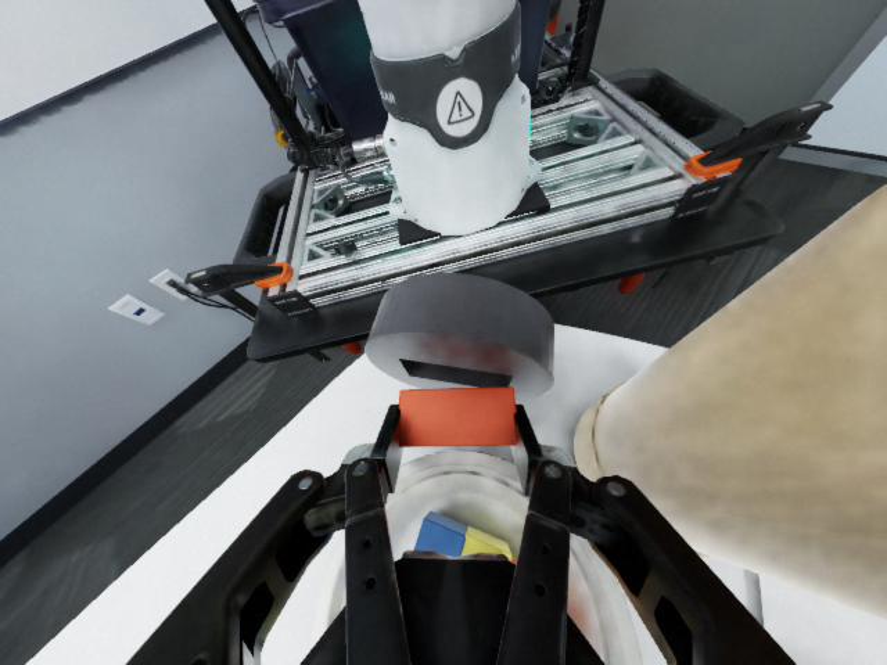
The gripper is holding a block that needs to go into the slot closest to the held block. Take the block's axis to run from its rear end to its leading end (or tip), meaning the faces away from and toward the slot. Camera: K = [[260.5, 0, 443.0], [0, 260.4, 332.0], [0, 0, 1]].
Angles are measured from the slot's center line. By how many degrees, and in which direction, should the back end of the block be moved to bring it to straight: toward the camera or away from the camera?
8°, toward the camera
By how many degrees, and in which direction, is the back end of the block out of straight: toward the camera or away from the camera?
8°, away from the camera
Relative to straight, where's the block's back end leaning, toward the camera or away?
It's leaning away from the camera.
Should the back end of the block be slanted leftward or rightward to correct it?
It should be slanted leftward.
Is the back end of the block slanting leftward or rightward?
It slants rightward.
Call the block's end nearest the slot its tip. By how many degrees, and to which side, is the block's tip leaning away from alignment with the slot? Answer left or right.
12 degrees, left
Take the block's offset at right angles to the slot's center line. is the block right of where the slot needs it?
yes
